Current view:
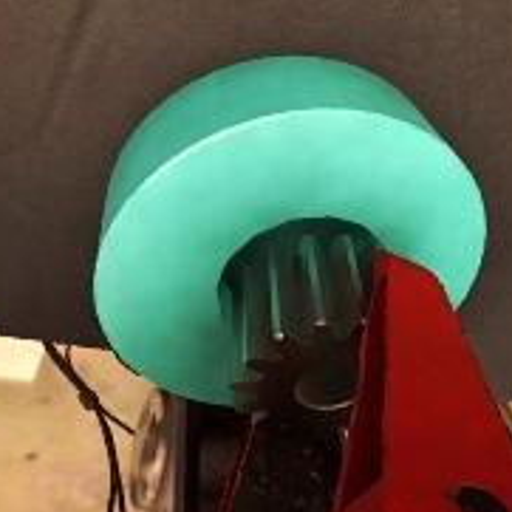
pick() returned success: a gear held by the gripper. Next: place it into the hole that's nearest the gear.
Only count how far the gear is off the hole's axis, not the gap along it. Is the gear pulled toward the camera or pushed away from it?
pushed
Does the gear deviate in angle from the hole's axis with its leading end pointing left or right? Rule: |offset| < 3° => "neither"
right
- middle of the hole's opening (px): x=305, y=286
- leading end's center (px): x=317, y=296
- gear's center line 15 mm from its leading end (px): x=325, y=346
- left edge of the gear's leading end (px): x=234, y=315
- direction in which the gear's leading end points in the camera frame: [-0.13, -0.58, 0.81]
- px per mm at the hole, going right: 4.0
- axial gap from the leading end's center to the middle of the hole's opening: 2 mm
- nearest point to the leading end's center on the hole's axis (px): x=307, y=293
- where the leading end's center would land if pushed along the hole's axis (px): x=315, y=289
